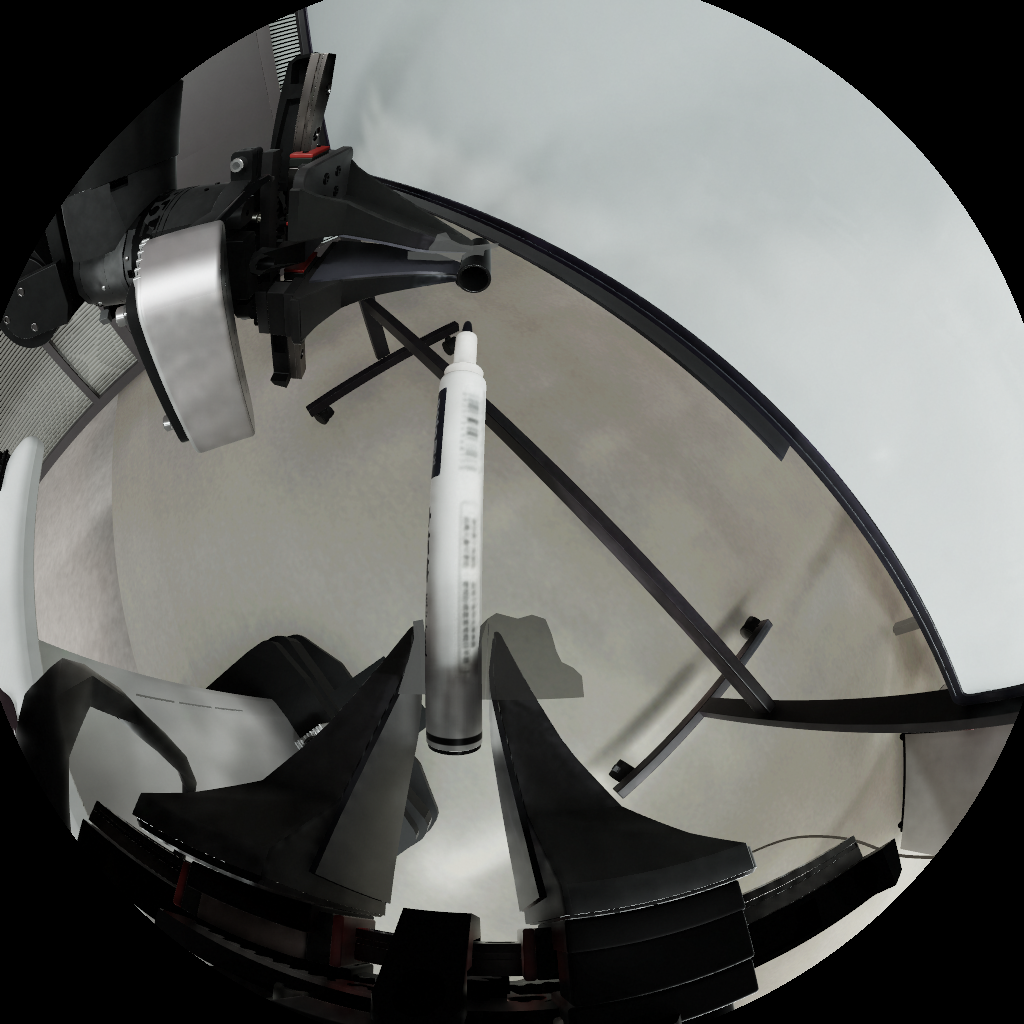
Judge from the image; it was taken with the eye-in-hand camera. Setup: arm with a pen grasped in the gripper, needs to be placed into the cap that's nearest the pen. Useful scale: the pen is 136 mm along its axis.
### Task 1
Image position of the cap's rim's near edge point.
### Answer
(475, 267)
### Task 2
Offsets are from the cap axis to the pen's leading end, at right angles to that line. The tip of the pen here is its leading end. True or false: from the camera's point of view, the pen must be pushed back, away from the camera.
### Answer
False
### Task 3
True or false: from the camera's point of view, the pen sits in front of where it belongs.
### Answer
False
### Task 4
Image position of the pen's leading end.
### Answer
(468, 321)
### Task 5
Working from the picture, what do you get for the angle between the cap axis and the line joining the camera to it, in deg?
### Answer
27°
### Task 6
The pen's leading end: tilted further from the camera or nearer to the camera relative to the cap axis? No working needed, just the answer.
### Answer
nearer
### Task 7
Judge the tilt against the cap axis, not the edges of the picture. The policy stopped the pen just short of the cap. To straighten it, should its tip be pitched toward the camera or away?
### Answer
Its tip should be pitched away from the camera.
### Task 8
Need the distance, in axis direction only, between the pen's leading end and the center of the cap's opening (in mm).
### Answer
31 mm
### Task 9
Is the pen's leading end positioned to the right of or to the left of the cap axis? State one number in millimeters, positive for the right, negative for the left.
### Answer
0
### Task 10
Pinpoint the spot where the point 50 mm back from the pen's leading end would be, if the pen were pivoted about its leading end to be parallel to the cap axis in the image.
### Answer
(455, 425)
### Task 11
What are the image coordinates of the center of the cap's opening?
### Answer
(473, 279)
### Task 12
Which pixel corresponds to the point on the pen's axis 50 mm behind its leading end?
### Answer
(458, 449)
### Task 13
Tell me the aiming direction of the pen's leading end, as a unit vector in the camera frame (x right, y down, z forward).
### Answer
[0.00, -0.98, 0.22]
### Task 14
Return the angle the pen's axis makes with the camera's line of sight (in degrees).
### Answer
48°
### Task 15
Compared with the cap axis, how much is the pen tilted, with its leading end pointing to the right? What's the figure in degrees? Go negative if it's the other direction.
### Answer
-2
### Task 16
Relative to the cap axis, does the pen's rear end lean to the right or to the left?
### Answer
right
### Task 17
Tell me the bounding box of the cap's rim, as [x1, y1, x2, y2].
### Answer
[459, 267, 487, 290]
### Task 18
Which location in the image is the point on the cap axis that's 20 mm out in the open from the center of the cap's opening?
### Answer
(470, 302)
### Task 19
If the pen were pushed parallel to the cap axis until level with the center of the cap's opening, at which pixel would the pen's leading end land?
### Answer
(473, 282)
